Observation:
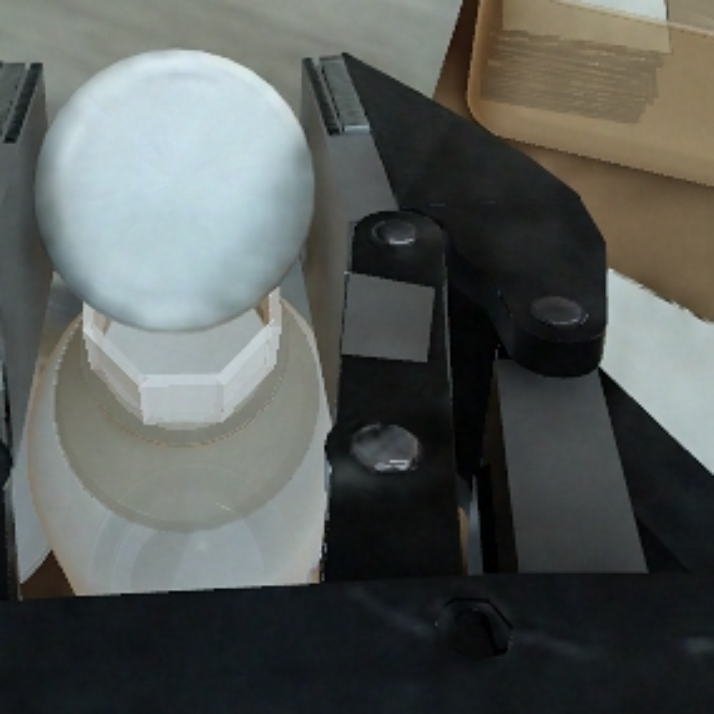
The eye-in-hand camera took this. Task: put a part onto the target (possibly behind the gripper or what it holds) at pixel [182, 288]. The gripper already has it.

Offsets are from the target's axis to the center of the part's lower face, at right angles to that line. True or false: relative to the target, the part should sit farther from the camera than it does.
False
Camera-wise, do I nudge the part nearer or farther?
nearer
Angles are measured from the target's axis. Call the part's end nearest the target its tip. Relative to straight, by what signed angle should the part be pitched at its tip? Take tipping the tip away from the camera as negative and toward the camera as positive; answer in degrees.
+22°
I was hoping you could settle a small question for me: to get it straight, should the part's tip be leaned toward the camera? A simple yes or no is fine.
Yes
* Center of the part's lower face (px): x=176, y=201
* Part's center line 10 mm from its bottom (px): x=175, y=191
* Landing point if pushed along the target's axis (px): x=177, y=237
